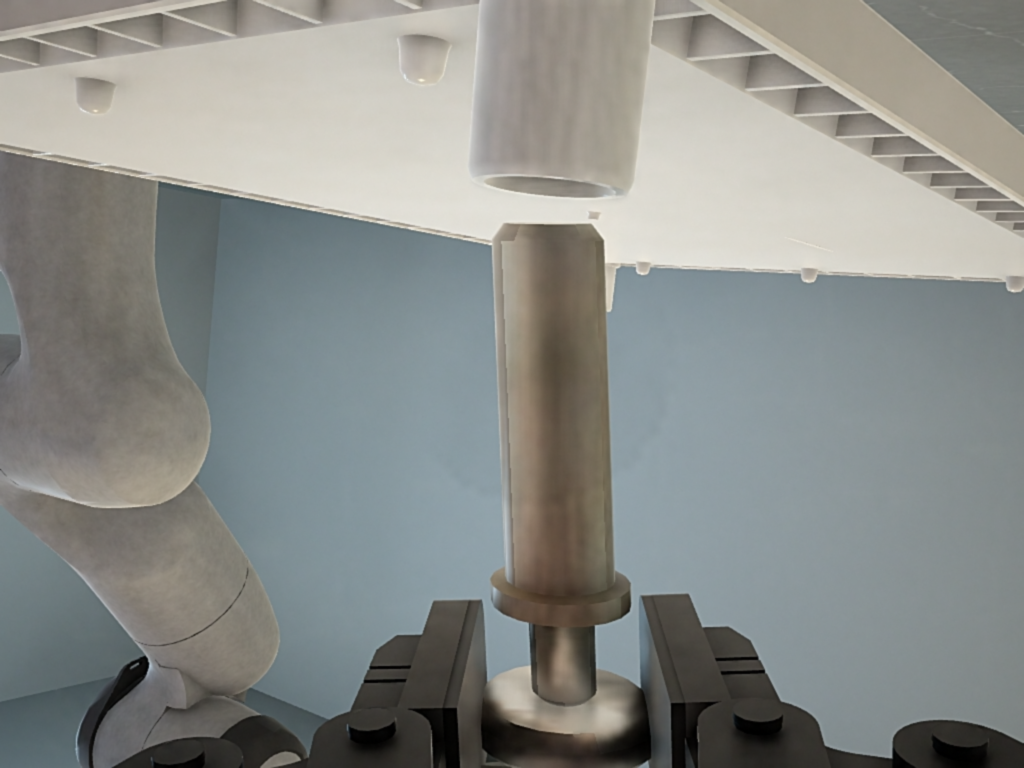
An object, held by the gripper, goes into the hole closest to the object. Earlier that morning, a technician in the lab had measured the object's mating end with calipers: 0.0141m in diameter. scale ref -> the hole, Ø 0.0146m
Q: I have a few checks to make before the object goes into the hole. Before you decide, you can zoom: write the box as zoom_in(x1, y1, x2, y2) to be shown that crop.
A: zoom_in(370, 120, 880, 630)
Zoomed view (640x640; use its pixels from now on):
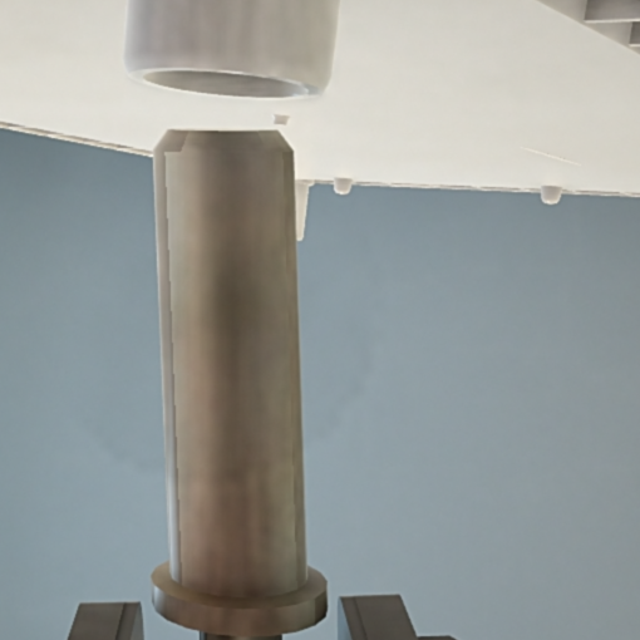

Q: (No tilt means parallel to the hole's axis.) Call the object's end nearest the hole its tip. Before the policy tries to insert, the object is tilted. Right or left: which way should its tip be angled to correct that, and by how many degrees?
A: Right, 6 degrees

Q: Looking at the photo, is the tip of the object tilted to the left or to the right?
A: To the left.

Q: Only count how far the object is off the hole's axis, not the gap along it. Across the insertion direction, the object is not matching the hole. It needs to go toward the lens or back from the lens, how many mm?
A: Toward the lens, 2 mm.

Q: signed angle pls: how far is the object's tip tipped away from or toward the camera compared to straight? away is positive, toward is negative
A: -12°

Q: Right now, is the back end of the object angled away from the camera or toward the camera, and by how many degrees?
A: Away from the camera, 12 degrees

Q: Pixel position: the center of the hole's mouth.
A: [225, 84]

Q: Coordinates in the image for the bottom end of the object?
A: [222, 125]

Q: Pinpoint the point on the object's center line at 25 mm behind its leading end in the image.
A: [223, 372]

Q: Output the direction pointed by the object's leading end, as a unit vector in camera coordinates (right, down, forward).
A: [-0.01, -0.97, -0.24]

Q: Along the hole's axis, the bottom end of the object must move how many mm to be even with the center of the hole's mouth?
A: 4 mm

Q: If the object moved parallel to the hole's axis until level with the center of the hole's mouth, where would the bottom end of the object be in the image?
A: [225, 87]

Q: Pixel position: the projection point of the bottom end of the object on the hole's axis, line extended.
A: [221, 123]
